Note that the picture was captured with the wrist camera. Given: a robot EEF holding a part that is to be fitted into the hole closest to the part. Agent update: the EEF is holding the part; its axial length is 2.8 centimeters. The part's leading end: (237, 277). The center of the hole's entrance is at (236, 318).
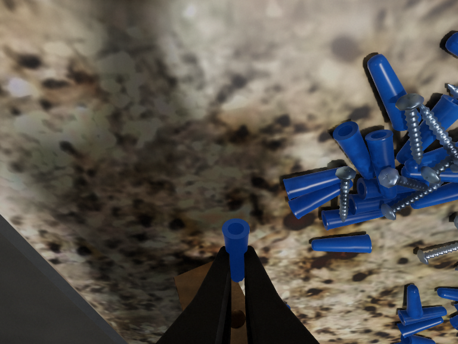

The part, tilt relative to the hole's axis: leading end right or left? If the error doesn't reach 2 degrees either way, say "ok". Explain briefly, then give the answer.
Leading end at (237, 277)
20 mm back along its center line: (236, 244)
If it were straight, that would be at (231, 245)
The difference has a component of 5.2 px right
At about 2.86 px/mm, that's 5.2 / 2.86 = 1.8 mm
Its tail end leans asin(1.8 / 20) = 5° that way, so its leading end points left
=> left

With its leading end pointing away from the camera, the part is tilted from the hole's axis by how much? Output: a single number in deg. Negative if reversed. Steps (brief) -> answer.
If it were straight, the part would be seen about 33° from end-on
It's seen about 34° from end-on
Its tail end leans 34 - 33 = 1° away from the camera, so its leading end points toward the camera
=> -1

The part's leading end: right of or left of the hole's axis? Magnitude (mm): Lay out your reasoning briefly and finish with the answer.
Leading end at (237, 277), hole at (236, 318)
Gap along the axis ≈ 32.7 mm
Pushed straight in, it lands at (245, 317)
Its miss has a component of 9.1 px right
Scale that way ≈ 2.18 px/mm
Offset = 9.1 / 2.18 = 4.2 mm
=> right, 4.2 mm
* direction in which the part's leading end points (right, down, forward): [0.04, 0.80, 0.59]
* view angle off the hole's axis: 26 degrees
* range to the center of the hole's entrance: 15.0 cm
